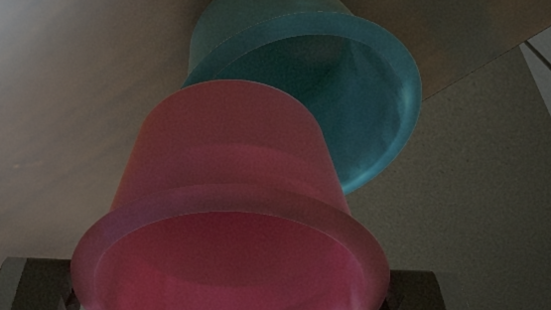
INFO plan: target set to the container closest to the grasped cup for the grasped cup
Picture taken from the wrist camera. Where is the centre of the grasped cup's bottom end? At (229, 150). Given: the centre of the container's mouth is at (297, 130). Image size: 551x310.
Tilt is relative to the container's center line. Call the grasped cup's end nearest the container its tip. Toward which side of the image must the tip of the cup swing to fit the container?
Left

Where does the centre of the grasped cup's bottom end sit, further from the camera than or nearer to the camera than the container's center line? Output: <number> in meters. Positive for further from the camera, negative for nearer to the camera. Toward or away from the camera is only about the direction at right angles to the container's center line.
-0.0056

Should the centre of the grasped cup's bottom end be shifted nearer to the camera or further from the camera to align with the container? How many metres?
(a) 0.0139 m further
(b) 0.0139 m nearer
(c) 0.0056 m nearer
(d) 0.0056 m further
d
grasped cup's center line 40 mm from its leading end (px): (228, 272)
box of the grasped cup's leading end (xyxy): [138, 76, 323, 209]
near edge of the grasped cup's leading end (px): (206, 79)
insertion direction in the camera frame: [-0.11, -0.67, 0.73]
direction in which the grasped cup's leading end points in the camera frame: [0.03, -0.70, 0.71]
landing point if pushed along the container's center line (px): (226, 134)
